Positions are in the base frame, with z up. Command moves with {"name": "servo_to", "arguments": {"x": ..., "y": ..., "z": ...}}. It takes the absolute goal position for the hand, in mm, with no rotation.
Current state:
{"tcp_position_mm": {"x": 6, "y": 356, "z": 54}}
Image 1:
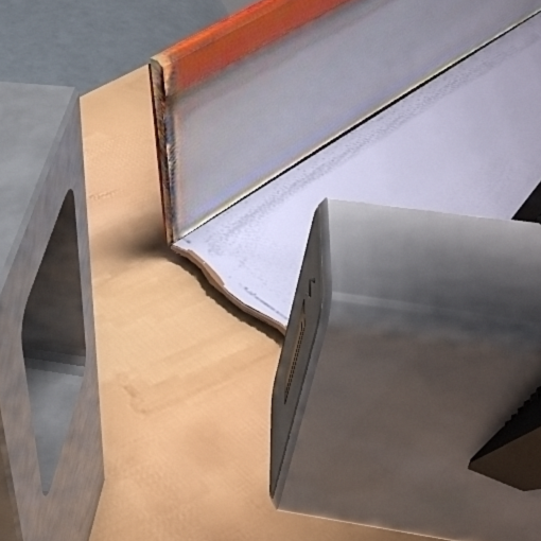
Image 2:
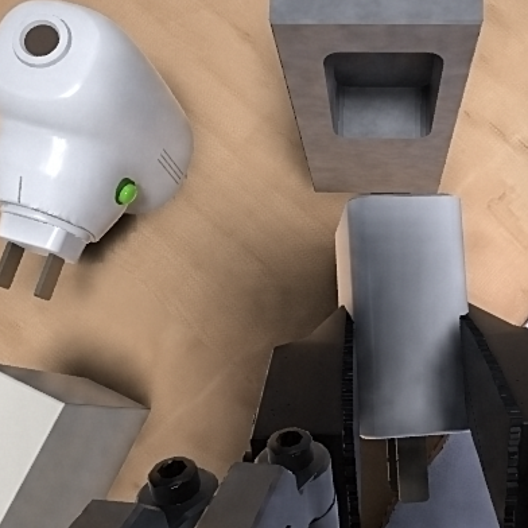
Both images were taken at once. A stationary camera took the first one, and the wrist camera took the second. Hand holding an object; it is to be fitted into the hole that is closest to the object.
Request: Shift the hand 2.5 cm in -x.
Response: {"name": "servo_to", "arguments": {"x": -19, "y": 356, "z": 54}}
